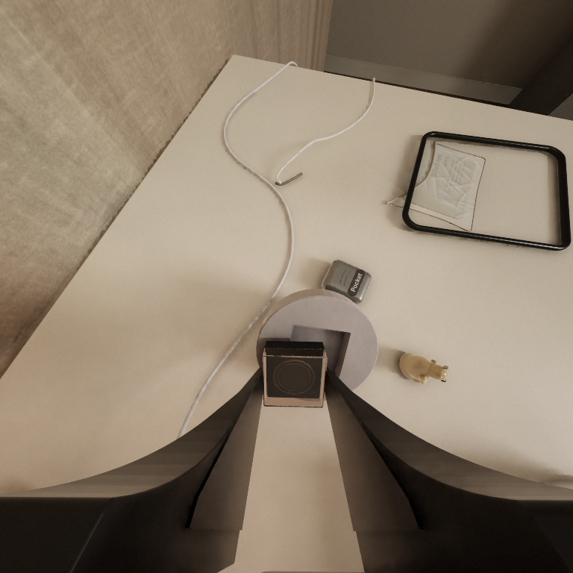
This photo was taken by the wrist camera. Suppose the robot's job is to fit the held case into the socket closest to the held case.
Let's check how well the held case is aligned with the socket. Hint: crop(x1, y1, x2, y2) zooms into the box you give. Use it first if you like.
crop(210, 260, 390, 440)
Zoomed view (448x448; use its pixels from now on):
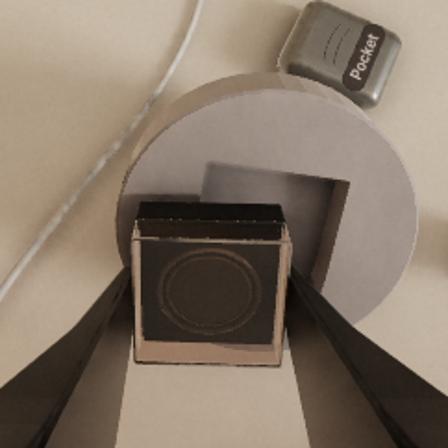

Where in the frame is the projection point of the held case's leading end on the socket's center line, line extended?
(267, 240)

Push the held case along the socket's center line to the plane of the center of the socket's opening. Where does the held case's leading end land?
(208, 253)

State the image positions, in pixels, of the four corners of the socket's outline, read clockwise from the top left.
(206, 160), (352, 181), (319, 299), (185, 281)

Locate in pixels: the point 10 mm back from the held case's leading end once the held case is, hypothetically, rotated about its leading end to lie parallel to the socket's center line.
(208, 284)

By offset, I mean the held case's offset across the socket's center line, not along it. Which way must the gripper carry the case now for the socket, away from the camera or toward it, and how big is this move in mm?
Toward the camera, 5 mm.

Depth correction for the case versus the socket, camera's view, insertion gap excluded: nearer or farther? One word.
nearer

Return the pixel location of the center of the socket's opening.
(265, 233)

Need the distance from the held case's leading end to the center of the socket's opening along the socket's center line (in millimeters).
3

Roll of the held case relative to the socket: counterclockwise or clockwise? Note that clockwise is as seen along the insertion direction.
Counterclockwise

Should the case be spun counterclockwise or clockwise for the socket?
Clockwise

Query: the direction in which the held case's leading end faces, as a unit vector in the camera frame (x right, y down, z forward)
[0.02, -0.28, 0.96]

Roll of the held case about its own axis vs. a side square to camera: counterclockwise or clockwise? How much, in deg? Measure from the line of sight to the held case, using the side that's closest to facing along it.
3 deg clockwise

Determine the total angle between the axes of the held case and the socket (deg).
0
